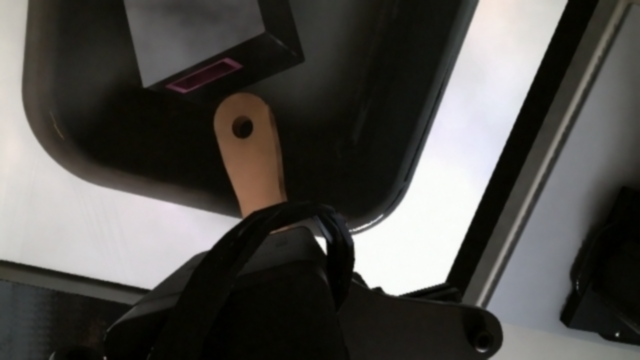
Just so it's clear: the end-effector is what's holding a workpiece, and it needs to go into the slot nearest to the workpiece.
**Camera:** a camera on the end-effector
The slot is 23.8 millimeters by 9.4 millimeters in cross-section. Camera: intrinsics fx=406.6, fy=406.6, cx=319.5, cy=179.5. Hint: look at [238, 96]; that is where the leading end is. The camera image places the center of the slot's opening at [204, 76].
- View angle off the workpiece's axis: 69°
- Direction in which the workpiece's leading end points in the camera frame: [-0.26, -0.96, 0.13]
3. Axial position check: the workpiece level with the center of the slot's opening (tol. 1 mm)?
No
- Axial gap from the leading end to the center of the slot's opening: 9.0 mm
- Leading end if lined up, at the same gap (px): [209, 98]
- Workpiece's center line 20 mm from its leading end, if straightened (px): [250, 145]
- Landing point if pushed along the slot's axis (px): [232, 75]
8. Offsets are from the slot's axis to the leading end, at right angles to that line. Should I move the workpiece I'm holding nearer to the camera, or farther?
I should move it nearer.
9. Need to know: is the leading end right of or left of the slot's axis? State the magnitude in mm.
Right, 10.6 mm
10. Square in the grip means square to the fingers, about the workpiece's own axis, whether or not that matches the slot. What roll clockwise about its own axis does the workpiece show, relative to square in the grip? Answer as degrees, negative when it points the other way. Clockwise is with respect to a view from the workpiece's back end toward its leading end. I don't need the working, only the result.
-13
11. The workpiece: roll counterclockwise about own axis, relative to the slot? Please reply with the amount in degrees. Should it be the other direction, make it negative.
-10
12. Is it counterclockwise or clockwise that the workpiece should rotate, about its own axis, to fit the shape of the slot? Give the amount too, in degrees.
Counterclockwise, 10°
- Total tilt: 1°
